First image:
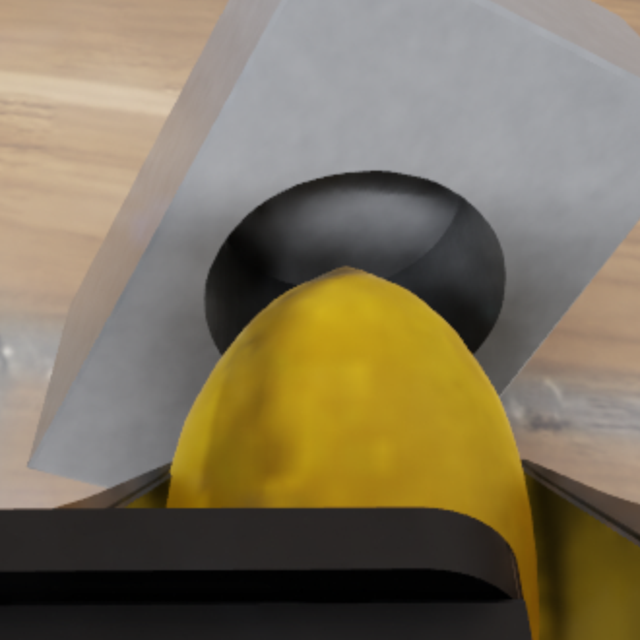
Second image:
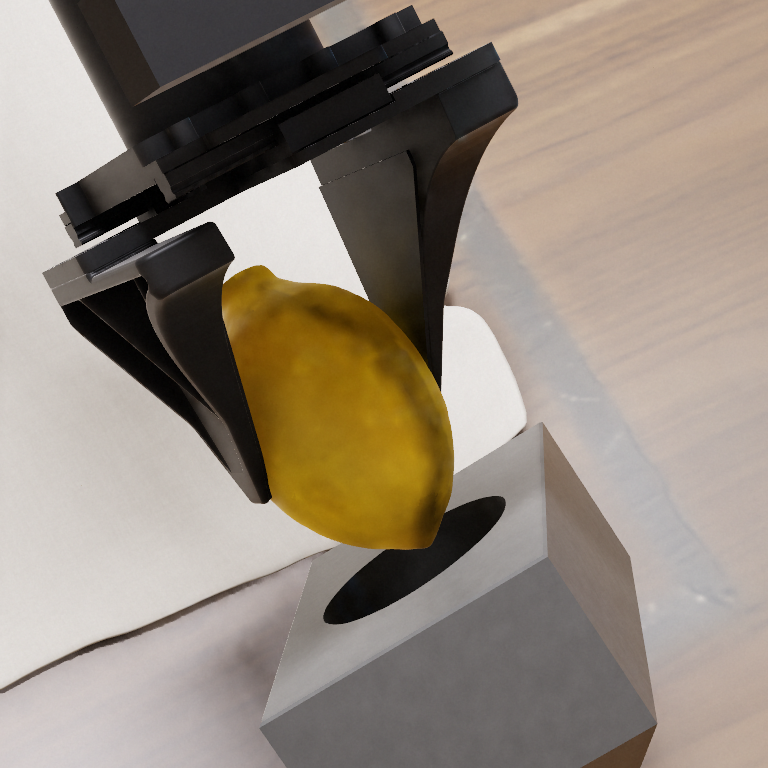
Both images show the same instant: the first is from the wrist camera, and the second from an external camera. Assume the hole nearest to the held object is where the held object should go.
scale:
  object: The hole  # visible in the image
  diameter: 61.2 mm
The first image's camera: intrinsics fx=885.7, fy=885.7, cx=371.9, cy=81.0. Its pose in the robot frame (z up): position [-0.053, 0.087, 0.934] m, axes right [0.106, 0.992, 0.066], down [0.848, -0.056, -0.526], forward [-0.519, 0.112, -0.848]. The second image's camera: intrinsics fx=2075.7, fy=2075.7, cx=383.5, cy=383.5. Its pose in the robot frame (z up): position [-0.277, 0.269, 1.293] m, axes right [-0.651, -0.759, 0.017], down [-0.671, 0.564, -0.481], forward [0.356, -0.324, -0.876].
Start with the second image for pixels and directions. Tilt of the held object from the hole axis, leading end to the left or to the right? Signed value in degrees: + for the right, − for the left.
1
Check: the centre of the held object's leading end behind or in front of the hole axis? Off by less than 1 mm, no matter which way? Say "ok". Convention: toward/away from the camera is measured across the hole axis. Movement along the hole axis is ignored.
in front
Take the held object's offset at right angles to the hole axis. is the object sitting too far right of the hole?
yes
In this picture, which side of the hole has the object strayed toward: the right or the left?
It has strayed toward the right.
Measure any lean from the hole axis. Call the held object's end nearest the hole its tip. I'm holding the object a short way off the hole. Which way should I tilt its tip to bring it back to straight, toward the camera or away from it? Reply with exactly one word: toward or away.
away
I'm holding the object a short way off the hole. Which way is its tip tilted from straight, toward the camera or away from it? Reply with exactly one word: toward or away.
toward
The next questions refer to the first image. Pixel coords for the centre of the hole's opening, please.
[358, 298]
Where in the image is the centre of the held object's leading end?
[346, 268]
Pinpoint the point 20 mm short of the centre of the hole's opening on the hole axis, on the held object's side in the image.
[370, 372]
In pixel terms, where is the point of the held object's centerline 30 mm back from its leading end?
[345, 425]
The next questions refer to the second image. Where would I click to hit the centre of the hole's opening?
[413, 559]
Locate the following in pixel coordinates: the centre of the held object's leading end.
[429, 546]
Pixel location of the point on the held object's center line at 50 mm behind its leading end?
[328, 403]
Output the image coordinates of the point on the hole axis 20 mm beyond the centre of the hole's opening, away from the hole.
[374, 501]
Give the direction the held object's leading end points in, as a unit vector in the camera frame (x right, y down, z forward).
[0.56, 0.79, -0.25]
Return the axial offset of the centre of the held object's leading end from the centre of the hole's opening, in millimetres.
2.7 mm
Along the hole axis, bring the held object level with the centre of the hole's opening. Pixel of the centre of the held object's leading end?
[434, 554]
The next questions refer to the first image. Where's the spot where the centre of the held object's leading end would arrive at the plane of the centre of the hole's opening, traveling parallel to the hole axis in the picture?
[344, 259]
